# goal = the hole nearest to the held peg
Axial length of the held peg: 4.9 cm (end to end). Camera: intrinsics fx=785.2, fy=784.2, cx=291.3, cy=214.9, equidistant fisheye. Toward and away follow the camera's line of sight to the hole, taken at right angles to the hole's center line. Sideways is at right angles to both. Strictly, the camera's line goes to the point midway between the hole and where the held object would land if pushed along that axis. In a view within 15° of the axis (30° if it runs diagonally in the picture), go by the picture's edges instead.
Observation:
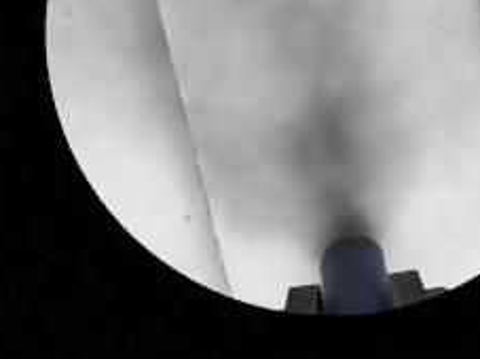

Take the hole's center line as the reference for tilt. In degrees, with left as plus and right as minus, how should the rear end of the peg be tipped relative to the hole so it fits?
-8°
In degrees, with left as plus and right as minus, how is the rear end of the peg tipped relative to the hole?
+8°
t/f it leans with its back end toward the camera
true
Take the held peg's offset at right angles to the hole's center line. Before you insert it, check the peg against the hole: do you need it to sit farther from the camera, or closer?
Farther
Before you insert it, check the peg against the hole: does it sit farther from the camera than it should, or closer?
Closer
